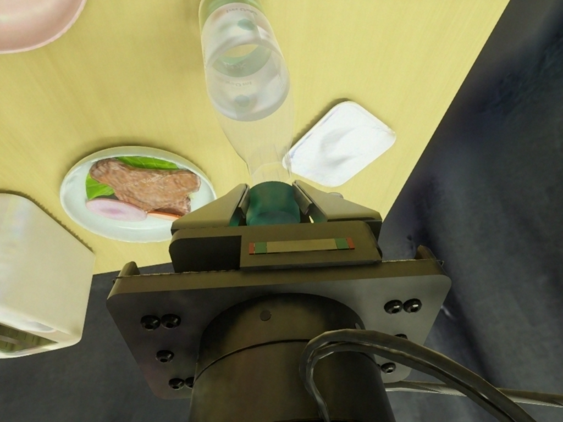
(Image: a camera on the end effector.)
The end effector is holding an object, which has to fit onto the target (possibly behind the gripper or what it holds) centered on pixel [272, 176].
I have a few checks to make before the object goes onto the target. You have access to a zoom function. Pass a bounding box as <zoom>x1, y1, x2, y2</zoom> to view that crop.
<zoom>220, 160, 330, 270</zoom>
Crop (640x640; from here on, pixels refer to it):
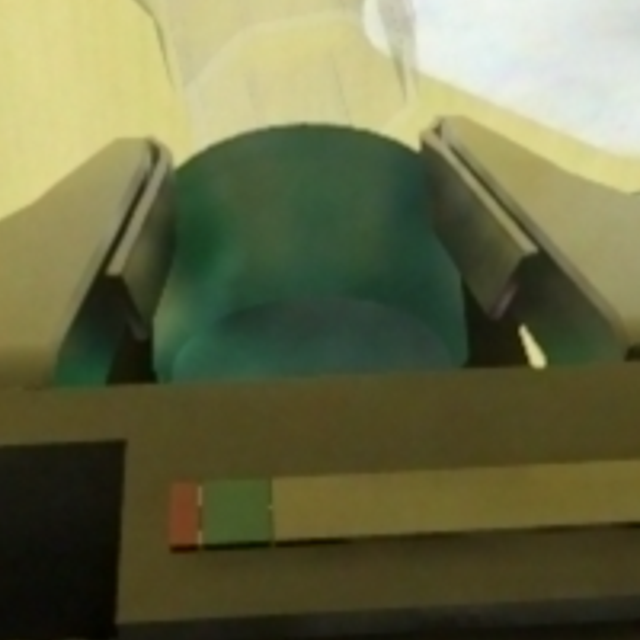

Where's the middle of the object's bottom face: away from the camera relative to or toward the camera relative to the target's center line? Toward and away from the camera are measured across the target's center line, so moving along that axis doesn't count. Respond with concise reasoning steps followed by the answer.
Leading end at [305, 226], target at [306, 97]
Gap along the axis ≈ 7.8 mm
Pushed straight on, it lands at [291, 168]
Its miss has a component of 64.8 px away from the camera
Scale that way ≈ 6.27 px/mm
Offset = 64.8 / 6.27 = 10.3 mm
=> away

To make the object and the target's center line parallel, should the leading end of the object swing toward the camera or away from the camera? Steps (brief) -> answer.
If it were straight, the object would be seen about 53° from end-on
It's seen about 52° from end-on
Its rear end leans 53 - 52 = 1° toward the camera, so its leading end points away from the camera
=> toward

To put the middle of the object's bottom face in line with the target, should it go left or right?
right

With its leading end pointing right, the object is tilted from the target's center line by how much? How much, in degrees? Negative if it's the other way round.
+9

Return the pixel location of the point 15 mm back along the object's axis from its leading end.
[310, 347]

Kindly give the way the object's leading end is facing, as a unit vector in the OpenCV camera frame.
[-0.05, -0.81, 0.59]

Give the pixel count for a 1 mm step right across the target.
10.0

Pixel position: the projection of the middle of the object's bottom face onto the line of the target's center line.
[321, 156]
